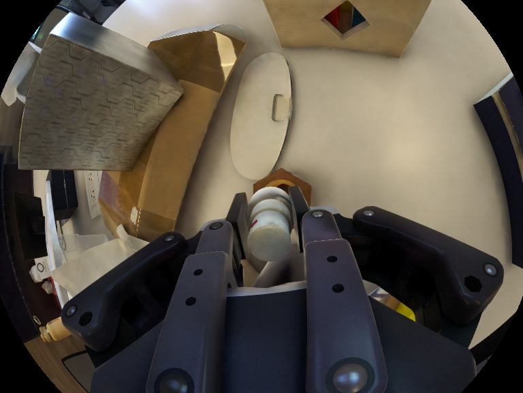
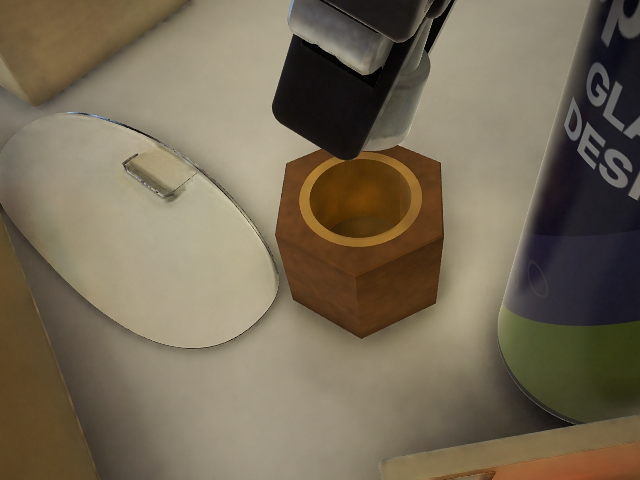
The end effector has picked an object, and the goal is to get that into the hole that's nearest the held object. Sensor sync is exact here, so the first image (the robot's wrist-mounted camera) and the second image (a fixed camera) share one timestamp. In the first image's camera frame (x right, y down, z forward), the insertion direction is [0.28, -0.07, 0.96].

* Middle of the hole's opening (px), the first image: [280, 202]
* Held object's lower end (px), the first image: [270, 208]
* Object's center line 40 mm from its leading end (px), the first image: [270, 237]
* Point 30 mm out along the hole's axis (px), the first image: [271, 207]
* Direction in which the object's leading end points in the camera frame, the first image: [0.05, -0.26, 0.97]
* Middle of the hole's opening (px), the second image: [360, 196]
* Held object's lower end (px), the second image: [355, 113]
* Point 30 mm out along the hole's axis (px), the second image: [354, 118]
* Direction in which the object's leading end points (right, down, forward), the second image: [-0.19, 0.64, 0.74]
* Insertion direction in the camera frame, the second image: [0.10, 0.58, 0.81]
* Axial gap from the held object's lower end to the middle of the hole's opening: 32 mm
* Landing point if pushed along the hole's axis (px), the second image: [361, 197]
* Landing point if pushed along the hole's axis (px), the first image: [280, 202]
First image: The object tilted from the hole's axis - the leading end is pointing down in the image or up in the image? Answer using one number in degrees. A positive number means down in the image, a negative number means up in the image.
-10
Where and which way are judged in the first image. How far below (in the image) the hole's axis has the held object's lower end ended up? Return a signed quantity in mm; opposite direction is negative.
0
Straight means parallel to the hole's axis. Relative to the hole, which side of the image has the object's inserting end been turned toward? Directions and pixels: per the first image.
Left
